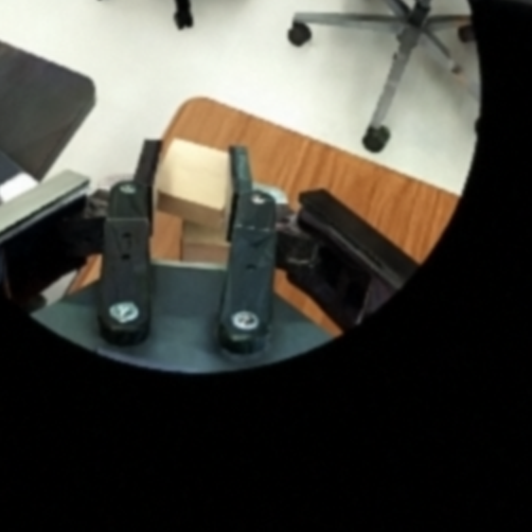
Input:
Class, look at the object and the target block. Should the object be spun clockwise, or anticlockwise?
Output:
anticlockwise

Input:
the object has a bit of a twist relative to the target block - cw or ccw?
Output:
cw

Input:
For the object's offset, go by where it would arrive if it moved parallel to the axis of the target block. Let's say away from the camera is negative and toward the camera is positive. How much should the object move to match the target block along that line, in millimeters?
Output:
+3 mm

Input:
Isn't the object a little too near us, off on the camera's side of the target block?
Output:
No

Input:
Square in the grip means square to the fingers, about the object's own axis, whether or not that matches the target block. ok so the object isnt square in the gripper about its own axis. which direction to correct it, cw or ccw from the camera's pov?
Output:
ccw

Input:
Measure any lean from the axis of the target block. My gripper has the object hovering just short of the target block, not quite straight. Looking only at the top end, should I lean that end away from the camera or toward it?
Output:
Toward the camera.

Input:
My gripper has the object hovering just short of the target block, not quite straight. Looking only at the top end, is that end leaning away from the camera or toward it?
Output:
Away from the camera.

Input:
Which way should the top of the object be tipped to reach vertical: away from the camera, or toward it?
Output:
toward

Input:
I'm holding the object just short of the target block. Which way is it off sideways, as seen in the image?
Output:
Left.

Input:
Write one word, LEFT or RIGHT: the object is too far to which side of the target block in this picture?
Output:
LEFT

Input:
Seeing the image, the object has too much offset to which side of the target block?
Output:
The left
